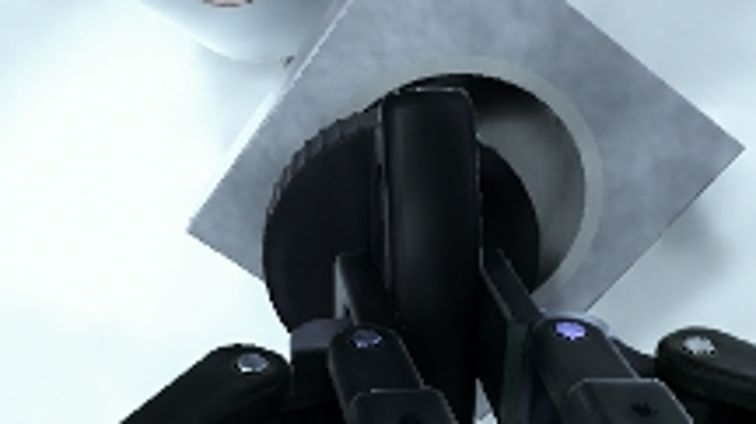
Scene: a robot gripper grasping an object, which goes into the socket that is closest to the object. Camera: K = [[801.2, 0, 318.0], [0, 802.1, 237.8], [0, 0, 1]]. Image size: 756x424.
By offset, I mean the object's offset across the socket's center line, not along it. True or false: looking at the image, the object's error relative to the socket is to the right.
False
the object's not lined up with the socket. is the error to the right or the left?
to the left
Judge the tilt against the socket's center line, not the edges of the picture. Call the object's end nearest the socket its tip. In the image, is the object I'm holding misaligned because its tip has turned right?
No
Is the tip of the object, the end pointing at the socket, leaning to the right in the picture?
No
